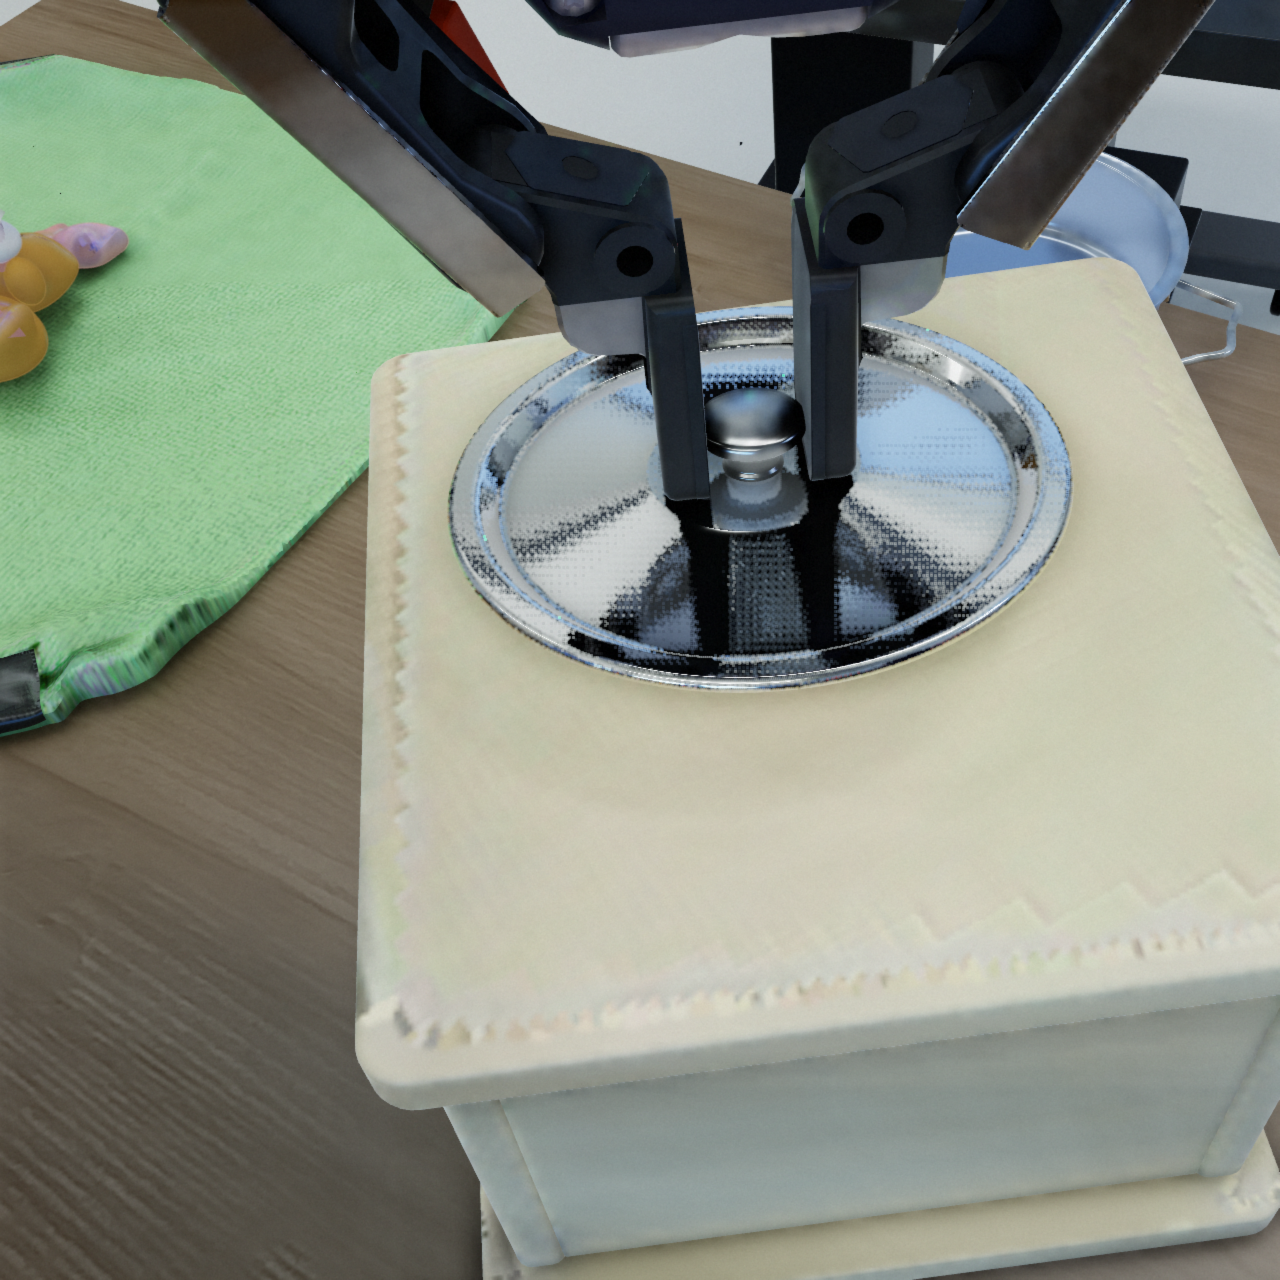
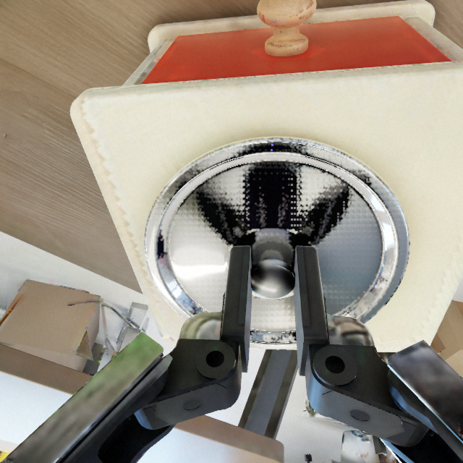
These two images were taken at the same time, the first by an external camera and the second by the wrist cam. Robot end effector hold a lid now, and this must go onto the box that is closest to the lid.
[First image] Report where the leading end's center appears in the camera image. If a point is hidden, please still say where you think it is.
(754, 485)

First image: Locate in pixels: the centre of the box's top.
(813, 590)

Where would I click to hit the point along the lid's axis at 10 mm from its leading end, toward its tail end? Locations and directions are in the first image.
(751, 434)

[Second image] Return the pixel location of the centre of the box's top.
(289, 258)

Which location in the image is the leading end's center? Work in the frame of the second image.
(271, 259)

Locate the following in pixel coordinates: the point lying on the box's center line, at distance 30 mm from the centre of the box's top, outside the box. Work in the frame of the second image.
(292, 315)

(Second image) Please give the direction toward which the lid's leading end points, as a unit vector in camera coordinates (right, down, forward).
[0.09, -0.55, 0.83]

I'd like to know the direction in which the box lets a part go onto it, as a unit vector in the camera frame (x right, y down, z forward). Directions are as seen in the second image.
[0.09, -0.66, 0.74]

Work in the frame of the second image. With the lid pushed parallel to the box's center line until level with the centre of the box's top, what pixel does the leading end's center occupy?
(272, 236)

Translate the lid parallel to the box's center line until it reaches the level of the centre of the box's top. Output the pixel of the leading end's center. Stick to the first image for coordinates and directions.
(757, 540)

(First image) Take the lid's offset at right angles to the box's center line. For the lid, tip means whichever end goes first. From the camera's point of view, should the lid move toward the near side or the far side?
Toward the near side.

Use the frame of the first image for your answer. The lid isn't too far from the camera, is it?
Yes, it is.

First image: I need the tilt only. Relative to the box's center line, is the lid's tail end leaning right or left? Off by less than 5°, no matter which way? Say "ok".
ok

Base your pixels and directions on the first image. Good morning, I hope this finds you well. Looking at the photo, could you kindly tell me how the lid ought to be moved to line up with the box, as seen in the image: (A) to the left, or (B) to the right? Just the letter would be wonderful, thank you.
B

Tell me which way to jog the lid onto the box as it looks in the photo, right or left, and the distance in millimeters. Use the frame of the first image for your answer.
Right, 9.0 millimeters

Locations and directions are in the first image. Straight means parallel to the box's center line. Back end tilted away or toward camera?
away

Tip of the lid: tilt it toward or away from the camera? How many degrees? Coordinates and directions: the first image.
Away, 8°

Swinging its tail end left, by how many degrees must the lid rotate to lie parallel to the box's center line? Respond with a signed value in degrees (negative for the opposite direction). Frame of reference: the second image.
1

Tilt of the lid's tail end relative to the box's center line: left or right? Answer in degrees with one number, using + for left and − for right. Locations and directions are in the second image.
-1

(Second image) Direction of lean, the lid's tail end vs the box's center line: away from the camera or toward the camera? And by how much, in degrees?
toward, 8°

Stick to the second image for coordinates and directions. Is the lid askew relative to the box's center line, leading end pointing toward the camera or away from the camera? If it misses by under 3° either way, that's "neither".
away
